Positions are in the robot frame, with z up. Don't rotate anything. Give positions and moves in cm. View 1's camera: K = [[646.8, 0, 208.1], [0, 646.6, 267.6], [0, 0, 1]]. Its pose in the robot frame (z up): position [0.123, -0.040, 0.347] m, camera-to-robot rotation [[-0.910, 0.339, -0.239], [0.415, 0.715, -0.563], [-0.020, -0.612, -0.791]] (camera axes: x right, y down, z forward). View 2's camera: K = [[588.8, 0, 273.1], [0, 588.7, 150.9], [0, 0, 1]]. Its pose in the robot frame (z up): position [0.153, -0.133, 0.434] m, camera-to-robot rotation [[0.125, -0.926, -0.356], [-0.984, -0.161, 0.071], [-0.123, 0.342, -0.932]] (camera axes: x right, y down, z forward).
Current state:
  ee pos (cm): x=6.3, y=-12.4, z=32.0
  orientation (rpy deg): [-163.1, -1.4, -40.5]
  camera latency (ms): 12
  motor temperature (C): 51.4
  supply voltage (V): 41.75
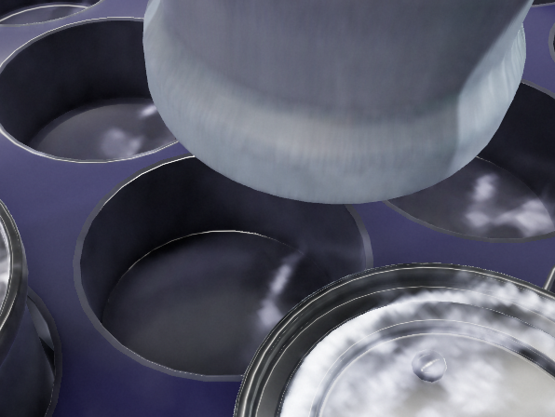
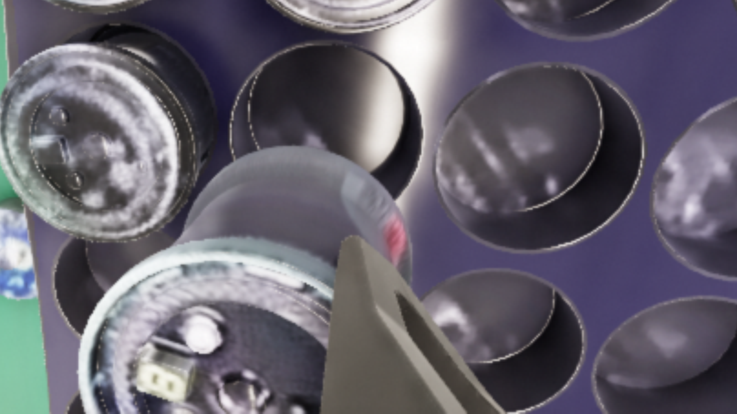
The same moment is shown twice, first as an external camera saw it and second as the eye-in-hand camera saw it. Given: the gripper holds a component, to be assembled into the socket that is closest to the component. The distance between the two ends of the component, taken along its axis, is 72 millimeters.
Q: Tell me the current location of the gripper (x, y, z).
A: x=6.3, y=-12.4, z=32.0
